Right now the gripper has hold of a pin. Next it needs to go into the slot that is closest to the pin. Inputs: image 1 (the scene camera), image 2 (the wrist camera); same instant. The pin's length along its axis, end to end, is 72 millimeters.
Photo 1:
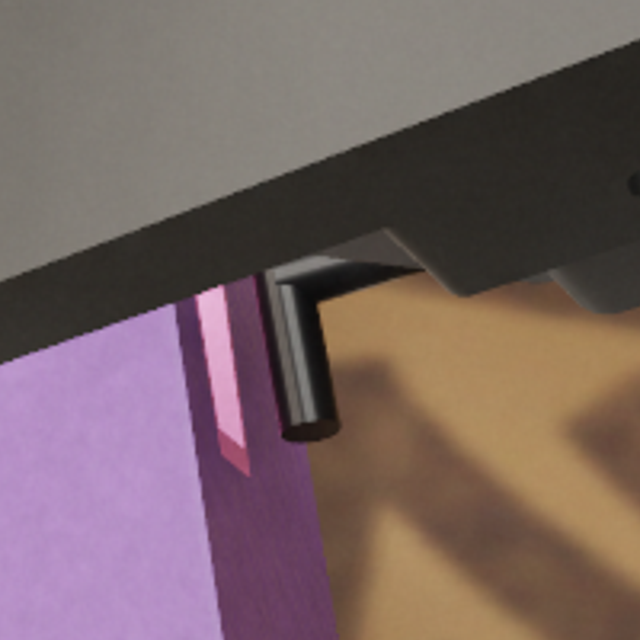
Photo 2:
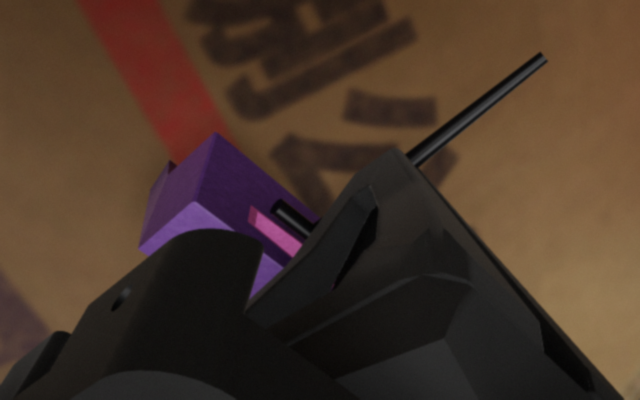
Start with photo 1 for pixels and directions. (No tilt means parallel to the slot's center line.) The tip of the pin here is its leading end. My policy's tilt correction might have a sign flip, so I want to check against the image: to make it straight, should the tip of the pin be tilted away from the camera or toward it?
The tip should be tilted away from the camera.
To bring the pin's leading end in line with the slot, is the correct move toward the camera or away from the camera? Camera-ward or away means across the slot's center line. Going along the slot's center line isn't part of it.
Toward
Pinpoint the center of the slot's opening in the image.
(207, 274)
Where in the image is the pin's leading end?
(253, 283)
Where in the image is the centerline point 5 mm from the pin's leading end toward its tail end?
(313, 266)
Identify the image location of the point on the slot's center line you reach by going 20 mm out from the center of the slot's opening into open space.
(449, 204)
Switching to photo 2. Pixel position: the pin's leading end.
(308, 241)
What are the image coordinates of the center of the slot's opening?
(297, 250)
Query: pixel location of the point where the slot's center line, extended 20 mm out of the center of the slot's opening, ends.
(353, 209)
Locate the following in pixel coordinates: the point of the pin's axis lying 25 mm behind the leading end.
(379, 186)
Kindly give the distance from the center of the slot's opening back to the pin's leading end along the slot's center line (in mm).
3.2
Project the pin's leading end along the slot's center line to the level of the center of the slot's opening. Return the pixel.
(300, 248)
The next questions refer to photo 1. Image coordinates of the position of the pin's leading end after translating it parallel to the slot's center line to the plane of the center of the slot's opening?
(216, 293)
